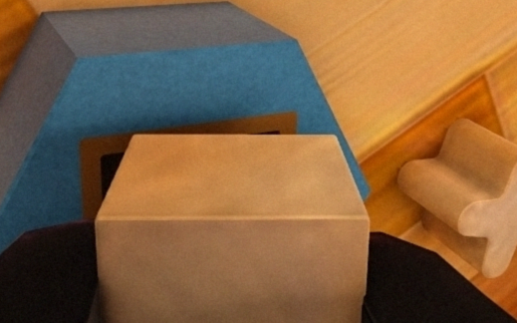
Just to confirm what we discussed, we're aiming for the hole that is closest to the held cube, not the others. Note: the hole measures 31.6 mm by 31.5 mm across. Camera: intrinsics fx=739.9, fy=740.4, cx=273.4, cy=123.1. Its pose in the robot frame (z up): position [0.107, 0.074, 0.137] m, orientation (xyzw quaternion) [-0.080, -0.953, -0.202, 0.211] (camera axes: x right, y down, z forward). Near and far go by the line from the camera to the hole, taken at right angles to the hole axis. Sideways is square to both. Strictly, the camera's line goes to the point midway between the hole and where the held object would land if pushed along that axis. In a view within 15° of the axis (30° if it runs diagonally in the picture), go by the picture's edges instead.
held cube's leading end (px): [234, 226]
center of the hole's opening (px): [194, 225]
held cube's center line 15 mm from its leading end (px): [234, 275]
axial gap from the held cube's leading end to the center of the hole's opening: 16.8 mm
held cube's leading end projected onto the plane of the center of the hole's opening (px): [195, 180]
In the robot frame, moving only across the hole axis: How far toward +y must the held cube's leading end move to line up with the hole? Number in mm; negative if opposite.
8.7
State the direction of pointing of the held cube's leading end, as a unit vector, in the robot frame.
[-0.38, 0.13, -0.91]
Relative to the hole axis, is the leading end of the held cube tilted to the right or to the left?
right
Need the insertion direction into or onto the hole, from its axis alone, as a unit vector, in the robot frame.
[0.00, 0.00, -1.00]
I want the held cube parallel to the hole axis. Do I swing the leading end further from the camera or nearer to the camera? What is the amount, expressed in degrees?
18° nearer
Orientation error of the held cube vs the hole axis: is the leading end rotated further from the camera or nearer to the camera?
further
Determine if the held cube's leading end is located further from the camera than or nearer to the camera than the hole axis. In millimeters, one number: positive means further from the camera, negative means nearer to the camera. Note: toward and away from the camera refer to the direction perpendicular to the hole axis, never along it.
-7.2
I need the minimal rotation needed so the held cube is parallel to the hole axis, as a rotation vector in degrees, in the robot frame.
[-8, -23, 0]
